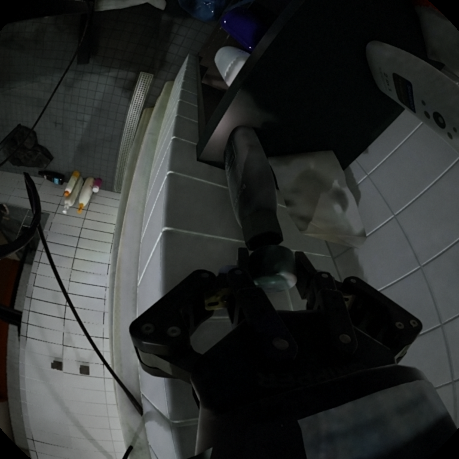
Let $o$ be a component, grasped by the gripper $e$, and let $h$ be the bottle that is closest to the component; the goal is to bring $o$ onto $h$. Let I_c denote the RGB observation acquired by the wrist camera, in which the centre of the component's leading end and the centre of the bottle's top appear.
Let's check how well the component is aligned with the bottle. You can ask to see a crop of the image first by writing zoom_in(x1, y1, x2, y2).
zoom_in(210, 200, 310, 300)
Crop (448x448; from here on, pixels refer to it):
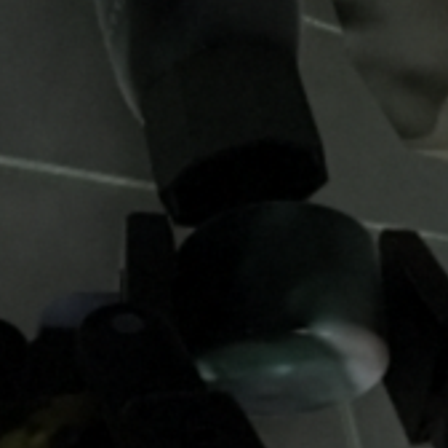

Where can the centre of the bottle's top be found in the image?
[247, 188]

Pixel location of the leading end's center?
[275, 255]

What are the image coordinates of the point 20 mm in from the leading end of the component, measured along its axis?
[281, 360]

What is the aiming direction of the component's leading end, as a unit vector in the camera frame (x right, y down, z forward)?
[0.05, -0.78, 0.62]

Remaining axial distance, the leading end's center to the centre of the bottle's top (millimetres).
11.2 mm

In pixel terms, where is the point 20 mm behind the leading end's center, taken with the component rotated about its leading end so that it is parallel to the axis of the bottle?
[302, 362]

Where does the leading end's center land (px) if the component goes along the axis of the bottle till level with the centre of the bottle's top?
[260, 200]

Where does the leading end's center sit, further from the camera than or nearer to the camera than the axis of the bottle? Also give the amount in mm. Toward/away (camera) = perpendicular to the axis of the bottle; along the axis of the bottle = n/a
further, 5.4 mm

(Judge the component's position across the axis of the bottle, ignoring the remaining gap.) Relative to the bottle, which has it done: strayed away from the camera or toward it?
away

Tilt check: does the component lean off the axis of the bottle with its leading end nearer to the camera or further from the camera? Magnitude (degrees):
further, 7°

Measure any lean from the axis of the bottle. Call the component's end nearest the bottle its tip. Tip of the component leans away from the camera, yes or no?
Yes

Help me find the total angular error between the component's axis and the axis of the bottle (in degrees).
12°
